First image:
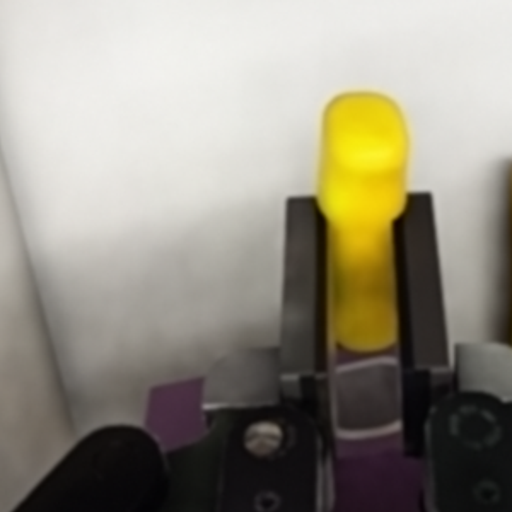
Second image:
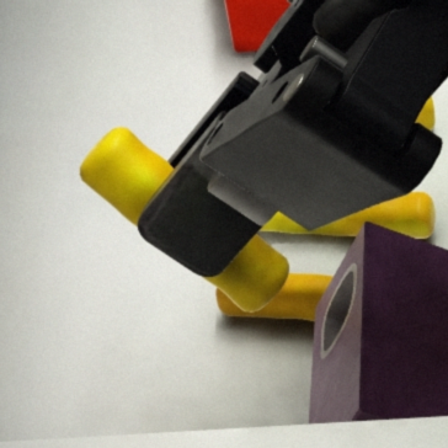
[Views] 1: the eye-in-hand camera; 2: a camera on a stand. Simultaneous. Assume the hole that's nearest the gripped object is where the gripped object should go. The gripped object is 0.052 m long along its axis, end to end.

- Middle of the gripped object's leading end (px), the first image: (363, 324)
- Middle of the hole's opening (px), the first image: (367, 395)
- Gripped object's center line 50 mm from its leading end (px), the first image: (364, 127)
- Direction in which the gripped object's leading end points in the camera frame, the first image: [0.01, 0.62, 0.79]
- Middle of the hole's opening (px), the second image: (338, 310)
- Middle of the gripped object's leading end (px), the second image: (274, 292)
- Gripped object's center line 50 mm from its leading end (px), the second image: (103, 153)
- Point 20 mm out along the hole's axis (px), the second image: (256, 283)
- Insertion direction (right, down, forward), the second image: [0.91, 0.32, 0.26]
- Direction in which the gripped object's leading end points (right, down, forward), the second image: [0.74, 0.62, 0.27]
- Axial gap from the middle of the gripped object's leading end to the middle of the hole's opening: 15 mm
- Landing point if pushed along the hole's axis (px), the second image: (333, 311)
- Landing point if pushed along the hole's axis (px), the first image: (379, 382)
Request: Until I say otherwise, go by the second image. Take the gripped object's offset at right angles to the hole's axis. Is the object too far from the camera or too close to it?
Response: Too far from the camera, by 4 mm.
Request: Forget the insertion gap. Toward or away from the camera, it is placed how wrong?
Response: Too far away from the camera
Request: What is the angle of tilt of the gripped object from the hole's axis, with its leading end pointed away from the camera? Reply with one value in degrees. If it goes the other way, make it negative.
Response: 3
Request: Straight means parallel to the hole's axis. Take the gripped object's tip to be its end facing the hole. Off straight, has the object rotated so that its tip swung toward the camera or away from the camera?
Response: Away from the camera
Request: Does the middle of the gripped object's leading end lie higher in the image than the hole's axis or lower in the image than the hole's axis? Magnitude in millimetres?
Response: Lower, 1 mm
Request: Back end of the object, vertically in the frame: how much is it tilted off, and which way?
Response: 20°, up
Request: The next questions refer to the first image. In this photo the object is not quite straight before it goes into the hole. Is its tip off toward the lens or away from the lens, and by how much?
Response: Away from the lens, 18°
